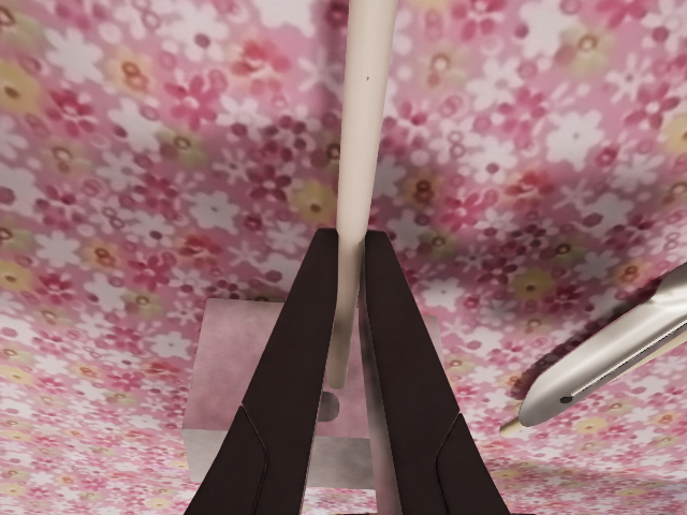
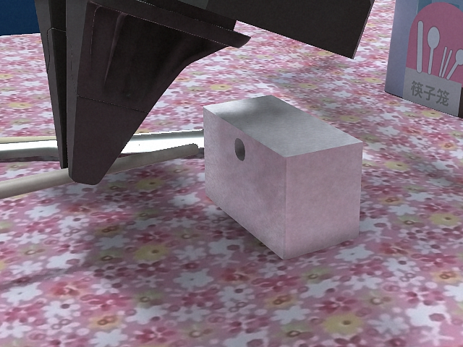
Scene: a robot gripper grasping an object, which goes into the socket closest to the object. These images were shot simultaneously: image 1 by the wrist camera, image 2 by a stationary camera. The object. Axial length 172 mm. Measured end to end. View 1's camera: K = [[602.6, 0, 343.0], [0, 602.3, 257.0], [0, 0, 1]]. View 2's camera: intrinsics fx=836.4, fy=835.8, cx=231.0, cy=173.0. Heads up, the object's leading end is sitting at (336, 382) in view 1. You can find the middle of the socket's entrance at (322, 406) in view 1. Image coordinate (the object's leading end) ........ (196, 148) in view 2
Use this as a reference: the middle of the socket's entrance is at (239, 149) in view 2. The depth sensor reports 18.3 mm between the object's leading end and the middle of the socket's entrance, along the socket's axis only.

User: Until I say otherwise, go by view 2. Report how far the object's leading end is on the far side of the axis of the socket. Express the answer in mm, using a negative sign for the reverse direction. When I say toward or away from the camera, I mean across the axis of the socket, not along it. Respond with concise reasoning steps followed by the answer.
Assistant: View 2: leading end at (196, 148), socket at (239, 149)
View 1: leading end at (336, 382), socket at (322, 406)
Let g be the gap along the axis, d the offset away from view 2's camera, and s the offset downward in view 2
s ≈ -3.7 mm
In view 2 it looks 16.7 mm out along the axis: 0.9 g + 0.43 d = 16.7
In view 1 it looks 2.3 mm across the axis (right is positive): 0.86 d - 0.51 s = 2.3
Solving: g = 18.3 mm, d = 0.5 mm
Final answer: 0.5
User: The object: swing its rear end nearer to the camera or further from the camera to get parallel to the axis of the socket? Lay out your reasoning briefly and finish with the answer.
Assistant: Leading end at (196, 148)
50 mm back along its center line: (76, 174)
If it were straight, that would be at (74, 171)
The difference has a component of 1.6 px nearer to the camera
At about 0.68 px/mm, that's 1.6 / 0.68 = 2.4 mm
Its rear end leans asin(2.4 / 50) = 3° that way, so its leading end points further from the camera
Final answer: Further
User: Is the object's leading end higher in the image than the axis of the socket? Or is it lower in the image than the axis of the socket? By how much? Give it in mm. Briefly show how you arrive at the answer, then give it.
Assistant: Leading end at (196, 148), socket at (239, 149)
Gap along the axis ≈ 18.3 mm
Pushed straight in, it lands at (237, 140)
Its miss has a component of 9.1 px toward the top of the picture
Scale that way ≈ 2.47 px/mm
Offset = 9.1 / 2.47 = 3.7 mm
Final answer: Higher, 3.7 mm
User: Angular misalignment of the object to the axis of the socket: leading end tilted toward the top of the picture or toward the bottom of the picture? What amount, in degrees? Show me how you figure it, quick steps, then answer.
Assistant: Leading end at (196, 148)
50 mm back along its center line: (76, 174)
If it were straight, that would be at (74, 171)
The difference has a component of 3.2 px toward the bottom of the picture
At about 2.71 px/mm, that's 3.2 / 2.71 = 1.2 mm
Its rear end leans asin(1.2 / 50) = 1° that way, so its leading end points toward the top of the picture
Final answer: Up, 1°
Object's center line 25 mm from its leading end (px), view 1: (342, 322)
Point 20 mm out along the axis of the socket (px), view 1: (329, 367)
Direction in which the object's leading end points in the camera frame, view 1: [-0.06, 0.67, 0.74]
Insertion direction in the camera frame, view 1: [-0.11, 0.66, 0.74]
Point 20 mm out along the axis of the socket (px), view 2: (194, 158)
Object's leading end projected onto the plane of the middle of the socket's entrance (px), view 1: (329, 417)
